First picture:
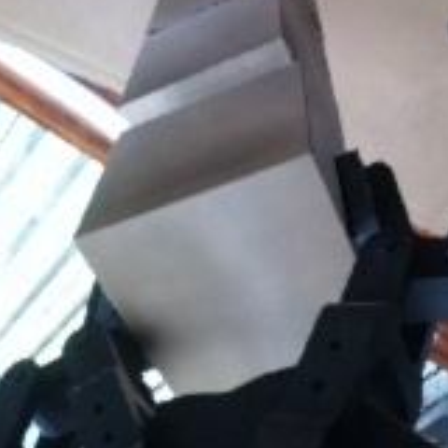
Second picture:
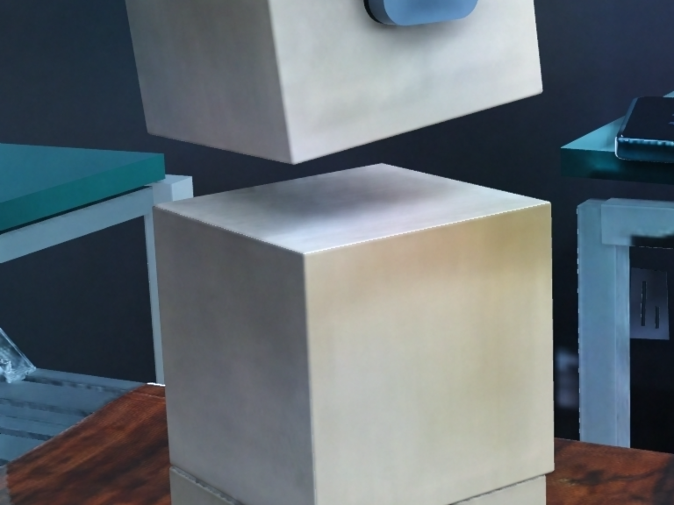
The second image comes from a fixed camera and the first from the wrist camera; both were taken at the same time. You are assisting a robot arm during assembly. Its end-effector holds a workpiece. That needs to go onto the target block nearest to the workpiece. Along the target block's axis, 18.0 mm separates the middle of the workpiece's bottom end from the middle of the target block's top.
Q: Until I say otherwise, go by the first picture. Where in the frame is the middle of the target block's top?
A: (238, 148)
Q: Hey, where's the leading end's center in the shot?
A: (248, 179)
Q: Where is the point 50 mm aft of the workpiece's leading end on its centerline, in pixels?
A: (242, 277)
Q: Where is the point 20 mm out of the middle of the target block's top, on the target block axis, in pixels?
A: (236, 183)
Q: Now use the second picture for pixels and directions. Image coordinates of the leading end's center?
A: (340, 114)
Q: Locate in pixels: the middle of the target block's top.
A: (347, 203)
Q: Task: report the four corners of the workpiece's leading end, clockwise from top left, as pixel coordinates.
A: (146, 134), (378, 73), (544, 93), (293, 165)
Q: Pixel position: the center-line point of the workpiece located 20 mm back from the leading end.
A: (326, 18)
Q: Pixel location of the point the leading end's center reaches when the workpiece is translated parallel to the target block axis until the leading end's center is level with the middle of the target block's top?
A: (344, 199)
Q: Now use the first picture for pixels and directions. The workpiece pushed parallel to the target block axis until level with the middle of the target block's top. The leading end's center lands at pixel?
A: (249, 148)
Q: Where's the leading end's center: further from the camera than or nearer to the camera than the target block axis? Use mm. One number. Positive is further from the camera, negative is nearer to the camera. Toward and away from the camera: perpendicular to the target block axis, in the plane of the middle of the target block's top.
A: -0.2
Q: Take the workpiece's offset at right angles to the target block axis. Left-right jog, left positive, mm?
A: 3.7 mm
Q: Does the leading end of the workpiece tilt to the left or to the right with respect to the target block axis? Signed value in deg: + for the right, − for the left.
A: 1
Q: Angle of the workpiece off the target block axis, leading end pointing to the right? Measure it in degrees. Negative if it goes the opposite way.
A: 1
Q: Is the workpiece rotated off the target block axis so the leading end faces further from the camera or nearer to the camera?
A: further
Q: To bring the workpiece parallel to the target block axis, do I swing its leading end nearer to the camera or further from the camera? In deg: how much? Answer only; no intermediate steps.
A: nearer, 6°
